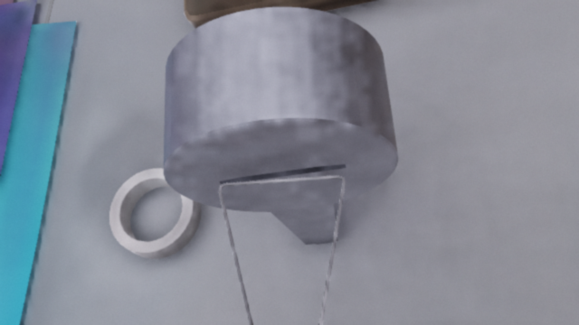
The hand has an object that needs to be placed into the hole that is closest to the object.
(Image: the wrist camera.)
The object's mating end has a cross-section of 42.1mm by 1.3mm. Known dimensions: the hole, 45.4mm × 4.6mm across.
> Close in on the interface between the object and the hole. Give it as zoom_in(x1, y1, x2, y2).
zoom_in(160, 90, 390, 320)
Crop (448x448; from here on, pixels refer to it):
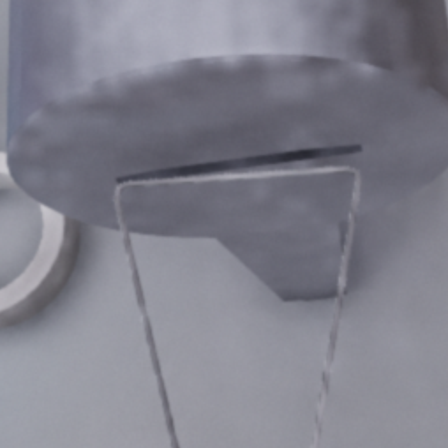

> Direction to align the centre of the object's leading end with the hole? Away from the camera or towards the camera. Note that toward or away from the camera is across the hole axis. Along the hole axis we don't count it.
away

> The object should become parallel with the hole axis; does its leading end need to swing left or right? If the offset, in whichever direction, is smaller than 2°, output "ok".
ok

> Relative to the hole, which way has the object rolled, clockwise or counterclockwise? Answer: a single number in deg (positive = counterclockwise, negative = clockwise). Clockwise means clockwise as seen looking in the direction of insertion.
-8

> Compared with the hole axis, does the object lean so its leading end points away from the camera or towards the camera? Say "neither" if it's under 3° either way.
neither
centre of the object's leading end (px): (236,173)
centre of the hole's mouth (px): (236,163)
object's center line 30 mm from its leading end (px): (244,346)
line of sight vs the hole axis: 67°
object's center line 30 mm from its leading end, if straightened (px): (247,346)
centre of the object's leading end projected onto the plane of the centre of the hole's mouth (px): (234,142)
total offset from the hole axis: 9.7 mm
